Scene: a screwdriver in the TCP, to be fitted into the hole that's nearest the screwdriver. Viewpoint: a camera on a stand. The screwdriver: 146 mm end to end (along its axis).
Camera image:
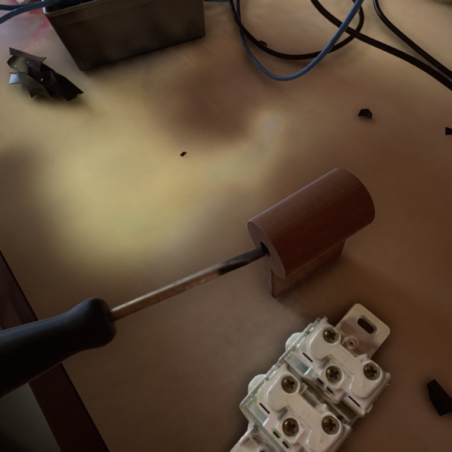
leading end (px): x=263, y=251
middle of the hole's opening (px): x=265, y=250
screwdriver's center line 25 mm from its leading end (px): x=205, y=275
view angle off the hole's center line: 77 degrees
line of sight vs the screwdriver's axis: 78 degrees
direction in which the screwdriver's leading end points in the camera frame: [0.92, -0.37, 0.14]
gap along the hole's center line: 1.0 mm
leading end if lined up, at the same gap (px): x=263, y=251
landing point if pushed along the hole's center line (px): x=265, y=249
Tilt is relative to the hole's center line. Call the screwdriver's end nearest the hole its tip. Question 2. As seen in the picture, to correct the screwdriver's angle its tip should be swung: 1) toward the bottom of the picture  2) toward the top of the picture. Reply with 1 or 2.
2
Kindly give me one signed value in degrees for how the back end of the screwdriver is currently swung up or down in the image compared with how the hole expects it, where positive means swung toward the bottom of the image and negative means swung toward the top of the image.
-9°
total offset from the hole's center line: 0.4 mm
